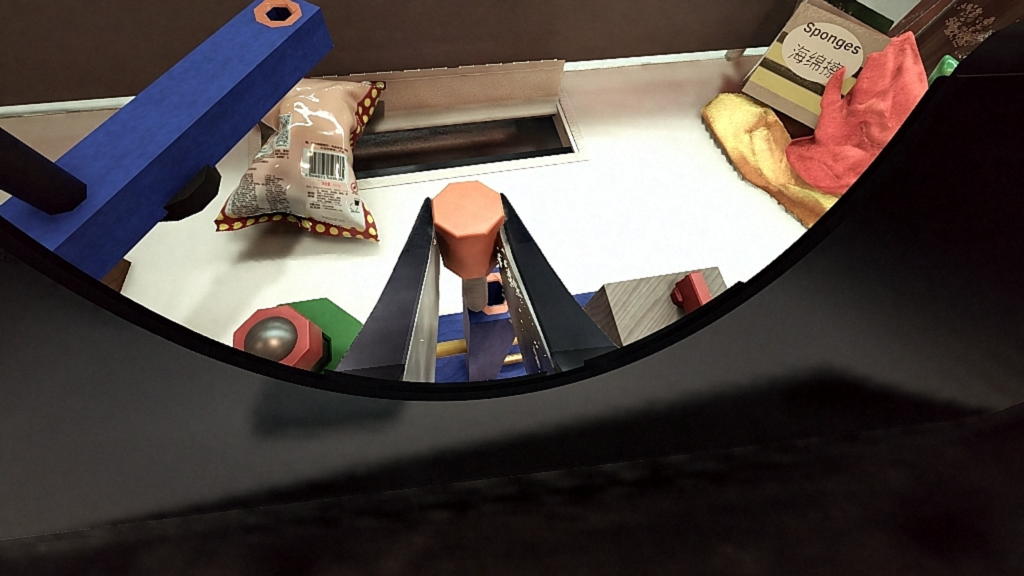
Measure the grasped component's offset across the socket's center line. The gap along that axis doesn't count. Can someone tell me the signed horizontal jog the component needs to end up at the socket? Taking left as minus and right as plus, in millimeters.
+7 mm

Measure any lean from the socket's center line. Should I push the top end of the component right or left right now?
Right

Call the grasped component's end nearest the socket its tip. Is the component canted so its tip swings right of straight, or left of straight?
Right

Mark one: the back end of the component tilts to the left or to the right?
left

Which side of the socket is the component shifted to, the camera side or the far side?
The camera side, 7 mm.

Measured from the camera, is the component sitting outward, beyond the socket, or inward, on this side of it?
Inward

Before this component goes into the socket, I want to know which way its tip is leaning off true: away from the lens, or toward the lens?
Toward the lens

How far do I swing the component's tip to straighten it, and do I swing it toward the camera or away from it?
3.8°, away from the camera

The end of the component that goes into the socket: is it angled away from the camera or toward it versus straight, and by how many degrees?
Toward the camera, 3.8°
